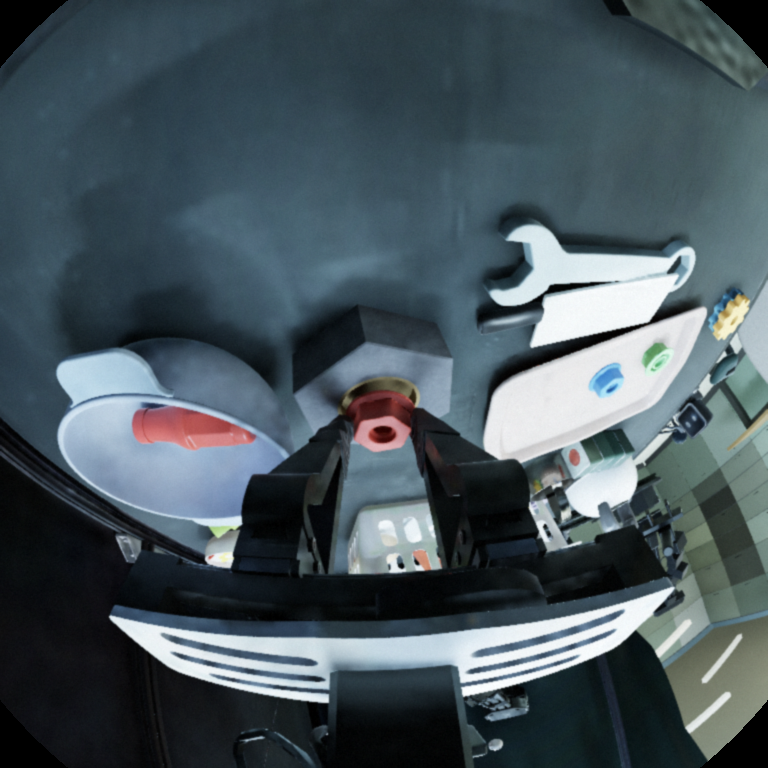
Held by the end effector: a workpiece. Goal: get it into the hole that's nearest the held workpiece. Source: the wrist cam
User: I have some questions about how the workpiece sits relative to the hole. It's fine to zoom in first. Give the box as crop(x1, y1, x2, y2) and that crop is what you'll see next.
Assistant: crop(280, 320, 430, 470)
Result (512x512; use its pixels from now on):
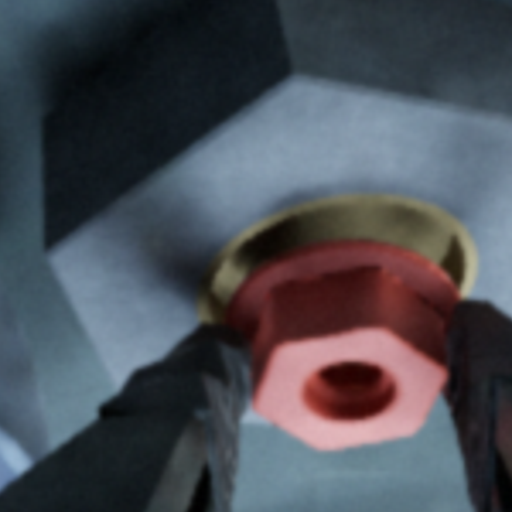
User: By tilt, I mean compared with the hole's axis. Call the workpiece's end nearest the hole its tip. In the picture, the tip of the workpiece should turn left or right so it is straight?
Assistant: left
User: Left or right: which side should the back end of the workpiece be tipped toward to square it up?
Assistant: Right
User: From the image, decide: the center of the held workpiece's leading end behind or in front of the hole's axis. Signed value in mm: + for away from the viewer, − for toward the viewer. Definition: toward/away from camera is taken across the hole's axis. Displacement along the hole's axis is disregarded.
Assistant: 0.2
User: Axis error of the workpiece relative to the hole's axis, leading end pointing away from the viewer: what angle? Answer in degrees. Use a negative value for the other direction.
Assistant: 9
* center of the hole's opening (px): (338, 290)
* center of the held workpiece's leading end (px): (344, 324)
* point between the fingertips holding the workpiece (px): (344, 344)
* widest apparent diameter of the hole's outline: 261 px
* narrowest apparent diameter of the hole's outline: 155 px
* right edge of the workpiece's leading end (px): (465, 306)
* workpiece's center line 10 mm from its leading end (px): (348, 377)
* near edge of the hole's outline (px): (319, 208)
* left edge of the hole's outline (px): (211, 319)
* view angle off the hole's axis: 54°
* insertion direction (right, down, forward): [-0.19, -0.75, 0.64]
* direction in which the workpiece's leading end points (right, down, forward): [-0.05, -0.67, 0.74]
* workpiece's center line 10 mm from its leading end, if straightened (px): (358, 382)
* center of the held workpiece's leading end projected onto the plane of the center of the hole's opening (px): (337, 291)
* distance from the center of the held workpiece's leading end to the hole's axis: 0.3 mm
